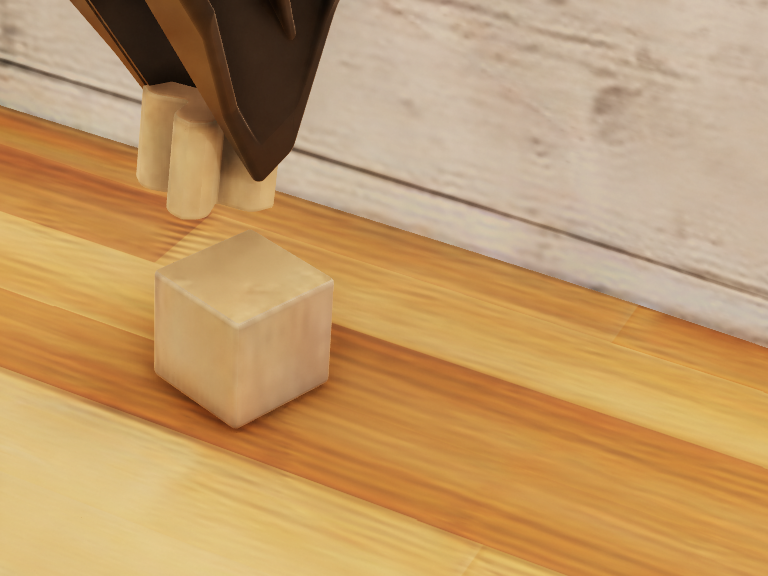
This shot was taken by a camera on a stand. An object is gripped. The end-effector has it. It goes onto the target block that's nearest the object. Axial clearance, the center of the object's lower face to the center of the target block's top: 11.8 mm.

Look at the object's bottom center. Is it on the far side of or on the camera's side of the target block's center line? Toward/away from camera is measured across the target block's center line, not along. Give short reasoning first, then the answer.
Bottom at (203, 193), target block at (244, 273)
Gap along the axis ≈ 11.8 mm
Pushed straight on, it lands at (202, 236)
Its miss has a component of 35.6 px away from the camera
Scale that way ≈ 2.27 px/mm
Offset = 35.6 / 2.27 = 15.7 mm
Answer: Far side

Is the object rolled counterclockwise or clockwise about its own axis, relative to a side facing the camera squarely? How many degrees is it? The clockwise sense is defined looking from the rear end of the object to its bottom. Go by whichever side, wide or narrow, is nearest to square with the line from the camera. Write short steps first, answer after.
Across its bottom, its midline runs from (154, 200) to (251, 187)
Square to the camera, that would run from (148, 188) to (257, 198)
So it's rolled about 29° counterclockwise
Answer: 29 degrees counterclockwise

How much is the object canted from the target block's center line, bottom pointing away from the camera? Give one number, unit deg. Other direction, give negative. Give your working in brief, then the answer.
If it were straight, the object would be seen about 59° from end-on
It's seen about 65° from end-on
Its rear end leans 65 - 59 = 6° away from the camera, so its bottom points towards the camera
Answer: -6

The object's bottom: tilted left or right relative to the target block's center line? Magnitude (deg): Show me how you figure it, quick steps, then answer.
Bottom at (203, 193)
20 mm back along its center line: (210, 115)
If it were straight, that would be at (204, 118)
The difference has a component of 5.9 px right
At about 4.38 px/mm, that's 5.9 / 4.38 = 1.3 mm
Its rear end leans asin(1.3 / 20) = 4° that way, so its bottom points left
Answer: 4 degrees left

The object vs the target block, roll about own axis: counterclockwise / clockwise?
Clockwise

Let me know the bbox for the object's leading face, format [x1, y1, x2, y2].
[130, 164, 277, 224]

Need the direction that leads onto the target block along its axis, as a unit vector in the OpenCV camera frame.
[-0.07, 0.84, 0.54]
